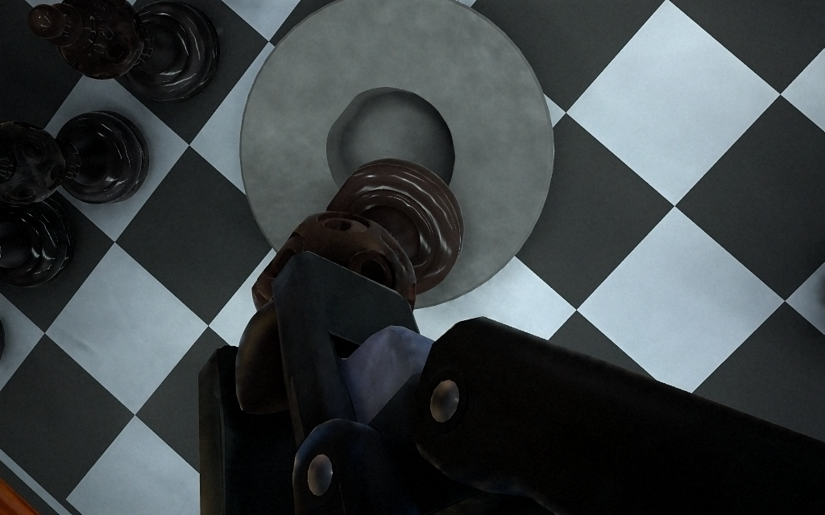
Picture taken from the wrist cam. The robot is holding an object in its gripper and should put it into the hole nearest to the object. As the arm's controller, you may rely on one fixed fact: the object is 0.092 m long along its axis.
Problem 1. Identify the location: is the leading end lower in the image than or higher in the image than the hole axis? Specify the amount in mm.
lower, 16.0 mm

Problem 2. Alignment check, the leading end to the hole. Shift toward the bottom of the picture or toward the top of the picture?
up

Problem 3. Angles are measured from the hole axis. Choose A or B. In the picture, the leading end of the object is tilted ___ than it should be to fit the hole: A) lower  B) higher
B

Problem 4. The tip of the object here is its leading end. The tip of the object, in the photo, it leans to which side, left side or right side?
right

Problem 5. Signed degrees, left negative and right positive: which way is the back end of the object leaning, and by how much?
-2°
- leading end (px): (399, 223)
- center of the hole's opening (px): (390, 153)
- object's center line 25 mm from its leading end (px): (372, 255)
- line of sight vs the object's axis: 20 degrees
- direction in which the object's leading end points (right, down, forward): [0.20, -0.30, 0.93]
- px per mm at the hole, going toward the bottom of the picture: 4.1

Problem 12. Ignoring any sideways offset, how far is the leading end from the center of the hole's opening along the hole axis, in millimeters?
Can't tell exactly when looking along the axis: about 0 to 18 mm. A side view would settle it.
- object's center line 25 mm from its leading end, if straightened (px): (376, 234)
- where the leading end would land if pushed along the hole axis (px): (410, 218)
